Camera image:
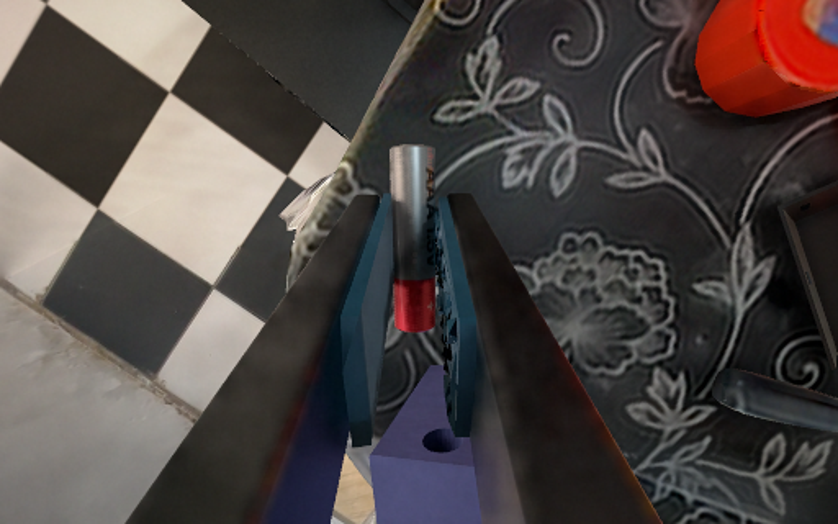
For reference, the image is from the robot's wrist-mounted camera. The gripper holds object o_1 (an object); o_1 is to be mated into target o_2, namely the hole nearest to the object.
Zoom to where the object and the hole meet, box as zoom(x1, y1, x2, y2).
zoom(90, 64, 550, 524)
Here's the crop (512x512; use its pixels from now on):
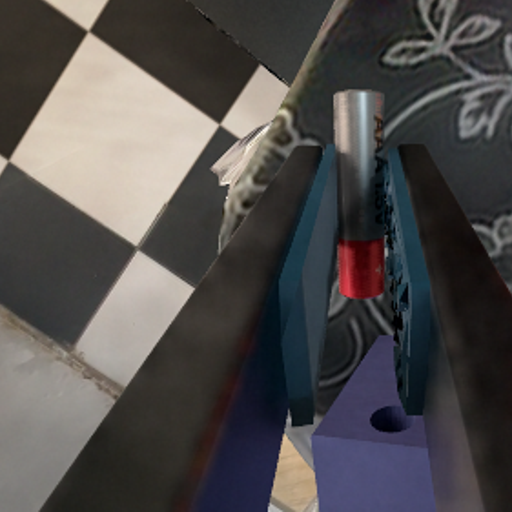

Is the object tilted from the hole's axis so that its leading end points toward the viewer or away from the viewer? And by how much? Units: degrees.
away, 4°

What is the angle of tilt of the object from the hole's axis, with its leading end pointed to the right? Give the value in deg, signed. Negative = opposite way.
-5

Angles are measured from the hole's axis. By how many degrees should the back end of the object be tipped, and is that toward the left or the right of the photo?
5°, toward the left.

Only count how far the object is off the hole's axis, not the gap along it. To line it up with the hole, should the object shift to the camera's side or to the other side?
the other side

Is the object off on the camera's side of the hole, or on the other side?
the camera's side

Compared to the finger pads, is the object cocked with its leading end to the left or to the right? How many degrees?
0°
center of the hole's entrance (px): [392, 418]
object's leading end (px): [361, 295]
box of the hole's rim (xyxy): [370, 405, 415, 432]
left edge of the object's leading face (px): [339, 296]
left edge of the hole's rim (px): [369, 420]
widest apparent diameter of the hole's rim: 46 px
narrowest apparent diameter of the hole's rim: 27 px
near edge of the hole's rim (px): [394, 432]
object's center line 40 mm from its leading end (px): [359, 113]
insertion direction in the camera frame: [0.09, 0.99, 0.12]
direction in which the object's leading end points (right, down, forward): [0.01, 0.98, 0.19]
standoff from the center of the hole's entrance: 31 mm
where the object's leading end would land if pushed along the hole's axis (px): [374, 425]
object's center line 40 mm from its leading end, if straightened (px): [344, 115]
